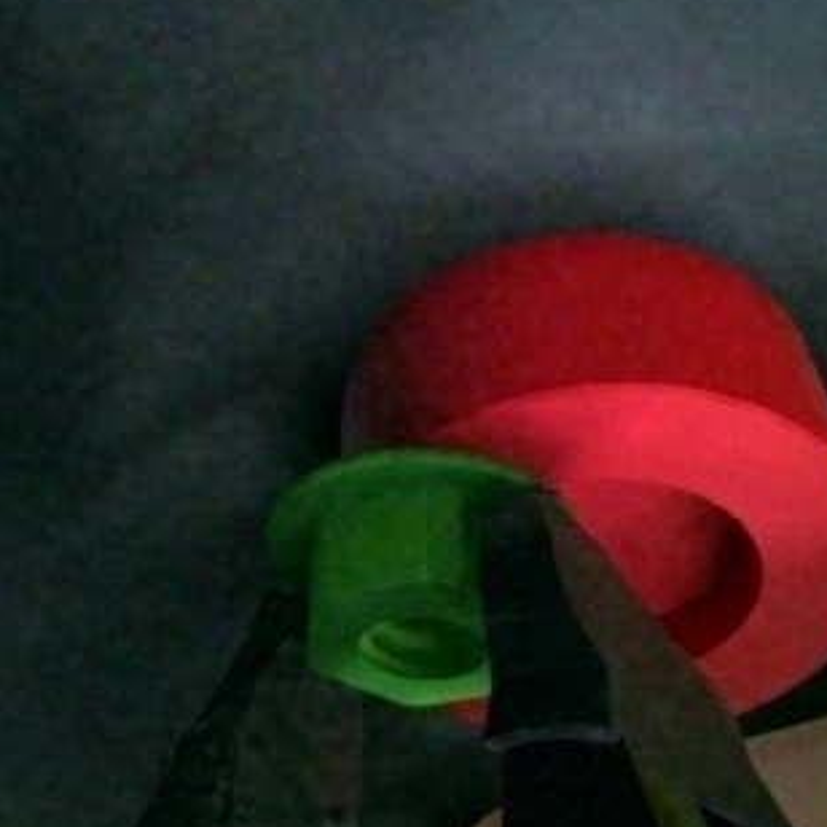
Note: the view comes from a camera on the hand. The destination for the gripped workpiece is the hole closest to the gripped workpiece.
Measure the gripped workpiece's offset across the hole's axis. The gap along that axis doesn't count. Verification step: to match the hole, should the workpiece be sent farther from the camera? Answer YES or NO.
YES
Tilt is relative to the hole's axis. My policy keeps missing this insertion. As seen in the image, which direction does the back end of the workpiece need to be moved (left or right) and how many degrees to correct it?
Right, 2 degrees
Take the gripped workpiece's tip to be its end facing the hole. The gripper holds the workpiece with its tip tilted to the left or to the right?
The tip is tilted to the right.
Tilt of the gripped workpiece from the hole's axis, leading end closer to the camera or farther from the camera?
Closer
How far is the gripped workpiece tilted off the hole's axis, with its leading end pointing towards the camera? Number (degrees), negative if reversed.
9
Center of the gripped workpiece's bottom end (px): [423, 536]
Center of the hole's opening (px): [602, 587]
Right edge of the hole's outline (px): [763, 578]
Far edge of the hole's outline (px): [607, 680]
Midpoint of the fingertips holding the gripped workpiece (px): [403, 549]
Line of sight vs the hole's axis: 52°
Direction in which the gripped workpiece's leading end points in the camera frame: [0.08, -0.67, 0.73]
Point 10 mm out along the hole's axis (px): [616, 662]
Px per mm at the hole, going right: 8.8
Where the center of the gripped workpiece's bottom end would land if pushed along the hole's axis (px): [423, 515]
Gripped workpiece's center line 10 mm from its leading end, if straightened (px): [425, 612]
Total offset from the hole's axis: 23.8 mm
